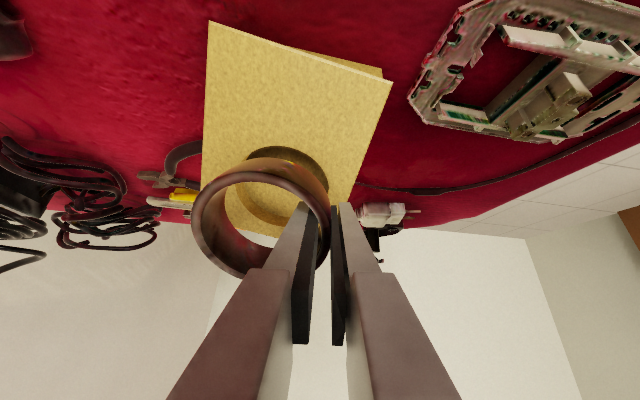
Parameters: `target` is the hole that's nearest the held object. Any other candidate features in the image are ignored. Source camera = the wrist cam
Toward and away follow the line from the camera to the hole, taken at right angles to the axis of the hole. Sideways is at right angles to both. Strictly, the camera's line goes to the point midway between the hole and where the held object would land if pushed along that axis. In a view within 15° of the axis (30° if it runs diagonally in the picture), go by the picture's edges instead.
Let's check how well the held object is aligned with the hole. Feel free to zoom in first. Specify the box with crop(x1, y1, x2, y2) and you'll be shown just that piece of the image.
crop(190, 110, 370, 290)
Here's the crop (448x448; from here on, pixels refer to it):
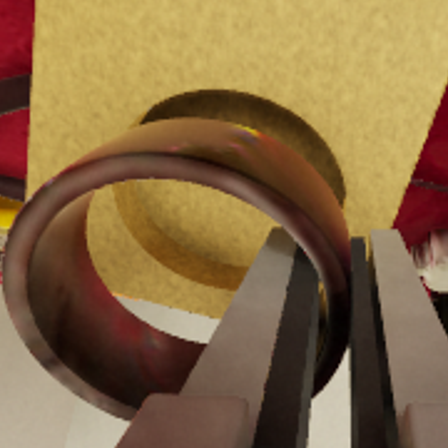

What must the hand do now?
Swing the held object's tail end 3 deg away from the camera, pivoting on its leading end. Shift the held object 2.7 mm away from the camera. Then push it straight in.
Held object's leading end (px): (207, 250)
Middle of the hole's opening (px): (229, 198)
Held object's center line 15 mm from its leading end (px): (181, 301)
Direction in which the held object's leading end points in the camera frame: [0.03, -0.40, 0.92]
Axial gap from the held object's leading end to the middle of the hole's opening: 25.0 mm
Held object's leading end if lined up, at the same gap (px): (198, 261)
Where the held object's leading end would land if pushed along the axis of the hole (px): (236, 188)
